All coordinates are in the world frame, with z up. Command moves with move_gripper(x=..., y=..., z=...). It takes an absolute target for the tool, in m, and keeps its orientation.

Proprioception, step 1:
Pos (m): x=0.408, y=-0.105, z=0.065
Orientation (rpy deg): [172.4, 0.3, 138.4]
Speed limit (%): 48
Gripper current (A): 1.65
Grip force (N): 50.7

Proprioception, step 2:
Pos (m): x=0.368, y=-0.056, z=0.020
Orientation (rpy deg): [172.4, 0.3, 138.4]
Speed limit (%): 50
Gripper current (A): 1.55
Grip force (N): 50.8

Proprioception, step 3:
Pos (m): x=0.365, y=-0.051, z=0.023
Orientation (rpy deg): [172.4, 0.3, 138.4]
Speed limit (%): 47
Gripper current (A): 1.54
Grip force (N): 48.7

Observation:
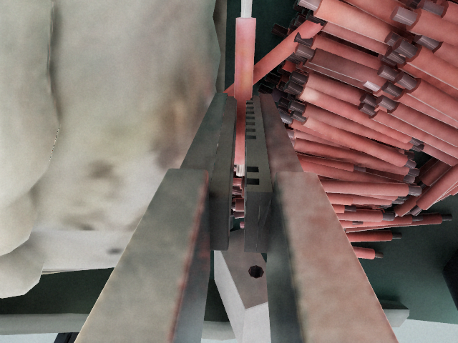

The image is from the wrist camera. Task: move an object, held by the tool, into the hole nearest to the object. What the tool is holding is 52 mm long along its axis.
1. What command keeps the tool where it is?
move_gripper(x=0.365, y=-0.051, z=0.023)

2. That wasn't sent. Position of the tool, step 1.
x=0.408, y=-0.105, z=0.065
